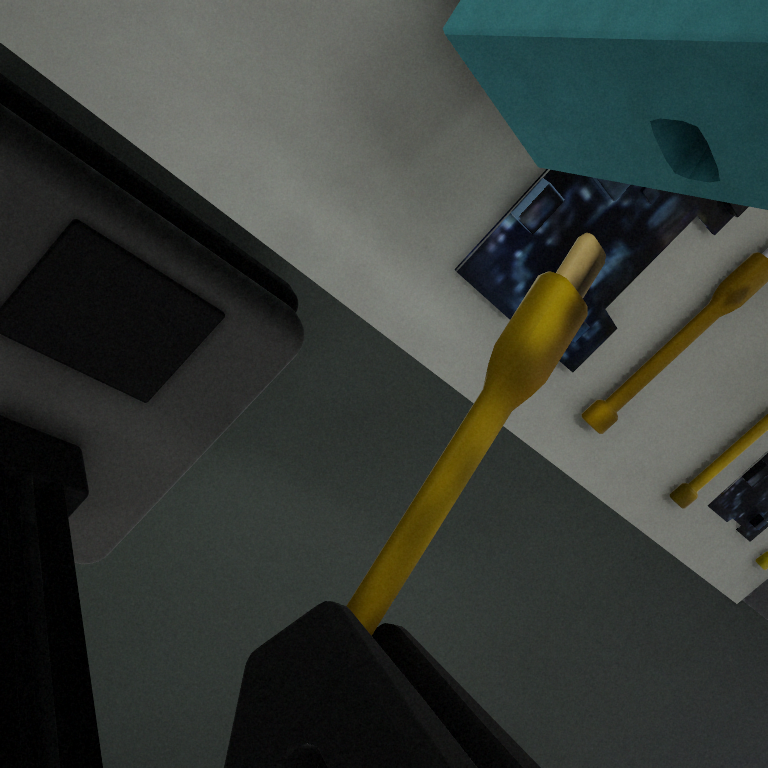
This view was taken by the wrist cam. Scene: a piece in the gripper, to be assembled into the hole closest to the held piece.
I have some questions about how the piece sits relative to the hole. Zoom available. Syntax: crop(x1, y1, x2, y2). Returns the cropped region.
crop(308, 30, 768, 490)
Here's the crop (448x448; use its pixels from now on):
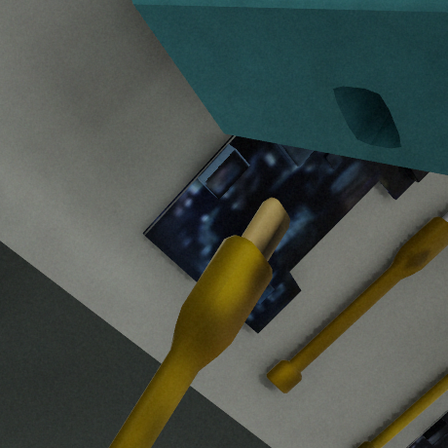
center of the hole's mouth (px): [367, 118]
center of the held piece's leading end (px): [280, 208]
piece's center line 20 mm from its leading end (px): [200, 335]
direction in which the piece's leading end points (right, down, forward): [0.54, -0.84, 0.06]
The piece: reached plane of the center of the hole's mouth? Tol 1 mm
no
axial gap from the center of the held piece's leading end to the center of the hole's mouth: 12.3 mm
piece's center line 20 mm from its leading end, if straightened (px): [202, 336]
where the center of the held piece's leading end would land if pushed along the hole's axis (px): [327, 131]
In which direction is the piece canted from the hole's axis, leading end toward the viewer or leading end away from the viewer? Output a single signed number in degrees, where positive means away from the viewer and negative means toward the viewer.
1
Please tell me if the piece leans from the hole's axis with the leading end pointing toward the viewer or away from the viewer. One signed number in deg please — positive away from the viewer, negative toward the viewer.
1
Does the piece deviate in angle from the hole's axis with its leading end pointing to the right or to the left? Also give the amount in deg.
right, 1°
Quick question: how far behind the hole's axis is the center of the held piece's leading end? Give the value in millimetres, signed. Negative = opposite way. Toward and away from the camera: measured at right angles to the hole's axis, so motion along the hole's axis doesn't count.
7.6
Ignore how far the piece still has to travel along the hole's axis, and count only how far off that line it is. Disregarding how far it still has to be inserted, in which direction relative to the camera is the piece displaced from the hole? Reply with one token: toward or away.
away
